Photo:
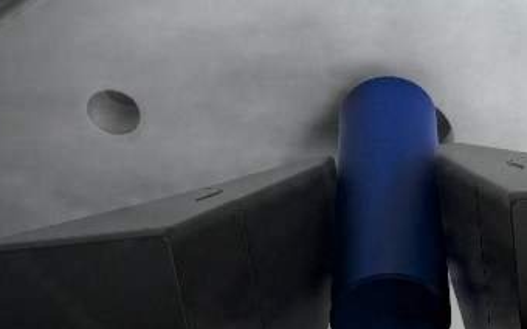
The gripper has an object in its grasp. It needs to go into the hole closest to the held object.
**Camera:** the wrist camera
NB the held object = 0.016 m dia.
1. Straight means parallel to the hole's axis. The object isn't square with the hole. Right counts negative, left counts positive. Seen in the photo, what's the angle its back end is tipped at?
-4°
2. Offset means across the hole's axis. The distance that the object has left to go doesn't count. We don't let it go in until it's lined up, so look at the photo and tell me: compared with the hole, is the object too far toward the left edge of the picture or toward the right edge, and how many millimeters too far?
Toward the left edge, 3 mm
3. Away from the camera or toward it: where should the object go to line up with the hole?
Away from it
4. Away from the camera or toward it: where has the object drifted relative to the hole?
Toward it
